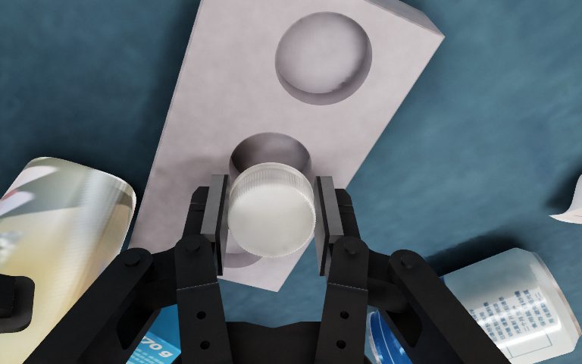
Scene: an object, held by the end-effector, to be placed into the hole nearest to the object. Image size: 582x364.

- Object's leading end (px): (271, 200)
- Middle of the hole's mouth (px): (270, 167)
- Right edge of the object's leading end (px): (313, 200)
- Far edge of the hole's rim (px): (270, 198)
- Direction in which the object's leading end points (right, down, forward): [-0.05, -0.46, 0.89]
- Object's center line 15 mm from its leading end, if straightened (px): (271, 224)
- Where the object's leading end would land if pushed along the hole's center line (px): (271, 177)

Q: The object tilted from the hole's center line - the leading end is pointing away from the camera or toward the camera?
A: Away

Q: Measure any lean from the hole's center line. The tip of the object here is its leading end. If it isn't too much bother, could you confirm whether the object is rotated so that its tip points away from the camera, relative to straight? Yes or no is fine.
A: Yes

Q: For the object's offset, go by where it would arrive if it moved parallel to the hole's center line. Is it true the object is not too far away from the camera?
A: No

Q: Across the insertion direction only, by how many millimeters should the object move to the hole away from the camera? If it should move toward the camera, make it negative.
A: -5.7 mm

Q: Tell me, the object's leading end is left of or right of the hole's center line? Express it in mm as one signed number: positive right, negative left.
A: 0.3

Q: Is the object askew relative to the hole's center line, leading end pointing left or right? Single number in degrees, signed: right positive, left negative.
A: 0
